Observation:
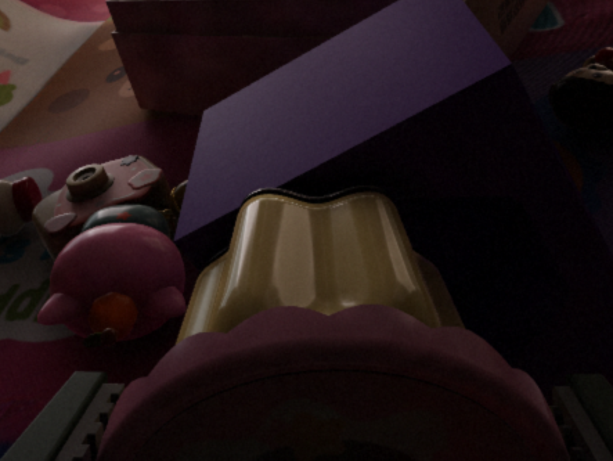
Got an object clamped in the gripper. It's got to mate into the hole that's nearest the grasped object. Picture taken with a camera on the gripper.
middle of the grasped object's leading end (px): (317, 270)
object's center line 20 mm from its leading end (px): (323, 365)
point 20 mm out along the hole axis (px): (458, 392)
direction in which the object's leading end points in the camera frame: [0.00, -0.42, 0.91]
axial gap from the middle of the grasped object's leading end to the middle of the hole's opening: 2.4 mm
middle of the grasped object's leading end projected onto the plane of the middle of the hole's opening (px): (317, 261)
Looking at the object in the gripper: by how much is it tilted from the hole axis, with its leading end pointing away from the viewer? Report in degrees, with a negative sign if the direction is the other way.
-0.7
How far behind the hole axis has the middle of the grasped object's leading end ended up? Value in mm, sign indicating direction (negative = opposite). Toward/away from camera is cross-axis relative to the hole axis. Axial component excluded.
-13.1
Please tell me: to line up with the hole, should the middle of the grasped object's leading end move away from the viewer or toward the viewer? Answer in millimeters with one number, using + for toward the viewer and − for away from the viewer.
-13.1
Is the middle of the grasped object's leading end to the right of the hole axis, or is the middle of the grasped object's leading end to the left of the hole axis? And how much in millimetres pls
19.4 mm left
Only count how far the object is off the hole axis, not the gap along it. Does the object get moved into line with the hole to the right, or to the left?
right
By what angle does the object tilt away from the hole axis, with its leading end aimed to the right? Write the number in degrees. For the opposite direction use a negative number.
+0.7
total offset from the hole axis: 23.4 mm
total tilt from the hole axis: 1.0 degrees
